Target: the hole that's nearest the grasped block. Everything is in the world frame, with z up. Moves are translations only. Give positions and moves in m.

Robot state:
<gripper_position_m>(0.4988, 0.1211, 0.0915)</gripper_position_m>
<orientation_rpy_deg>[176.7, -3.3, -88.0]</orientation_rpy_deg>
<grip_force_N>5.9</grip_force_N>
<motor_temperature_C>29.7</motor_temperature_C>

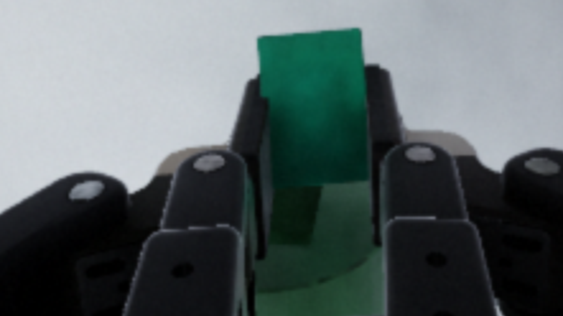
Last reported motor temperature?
29.7 C
